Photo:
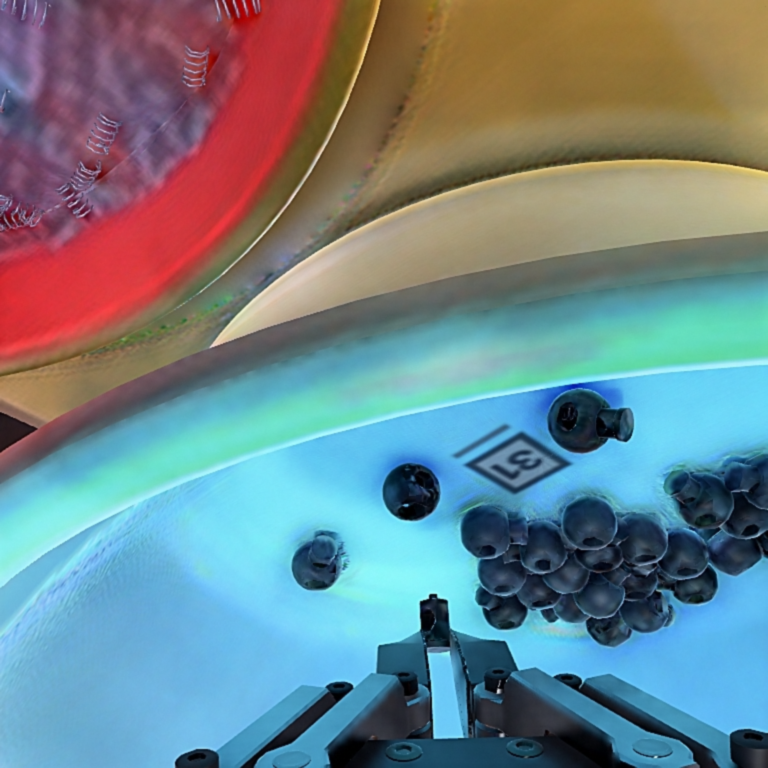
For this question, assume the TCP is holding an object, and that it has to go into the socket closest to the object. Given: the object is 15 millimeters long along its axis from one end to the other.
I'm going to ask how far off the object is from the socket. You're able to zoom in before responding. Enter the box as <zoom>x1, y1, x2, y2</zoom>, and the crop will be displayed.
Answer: <zoom>290, 440, 540, 690</zoom>
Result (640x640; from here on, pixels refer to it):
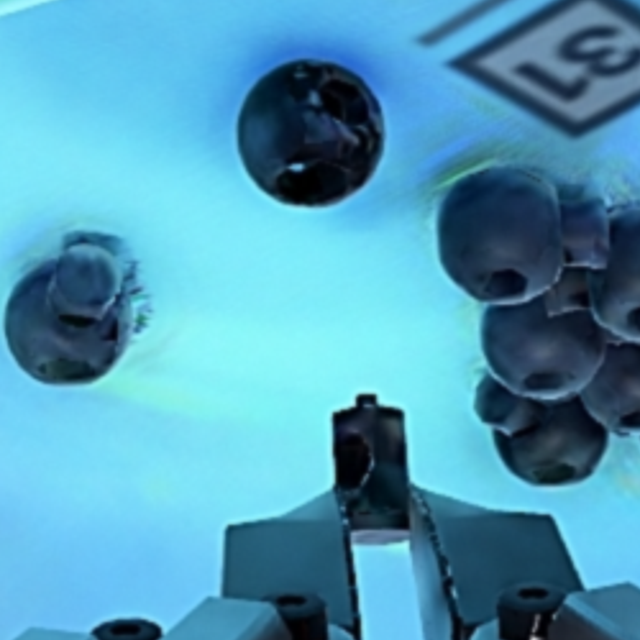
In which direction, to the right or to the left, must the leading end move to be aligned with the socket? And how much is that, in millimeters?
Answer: 4.7 mm left
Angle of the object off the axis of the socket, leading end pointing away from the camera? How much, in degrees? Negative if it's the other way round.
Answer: -12
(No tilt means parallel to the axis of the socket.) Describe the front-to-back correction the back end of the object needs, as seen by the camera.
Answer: Leaning toward the camera
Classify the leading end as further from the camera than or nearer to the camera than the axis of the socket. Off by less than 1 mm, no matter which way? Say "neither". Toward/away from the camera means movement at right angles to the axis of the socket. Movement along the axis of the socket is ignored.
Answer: Further
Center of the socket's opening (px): (313, 182)
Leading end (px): (366, 395)
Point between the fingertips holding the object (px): (372, 500)
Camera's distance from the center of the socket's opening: 24.3 cm
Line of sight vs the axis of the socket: 58°
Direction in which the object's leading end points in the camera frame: [-0.03, -0.87, 0.49]
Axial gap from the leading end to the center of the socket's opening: 25.9 mm
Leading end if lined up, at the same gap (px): (323, 383)
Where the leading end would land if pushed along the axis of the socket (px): (352, 196)
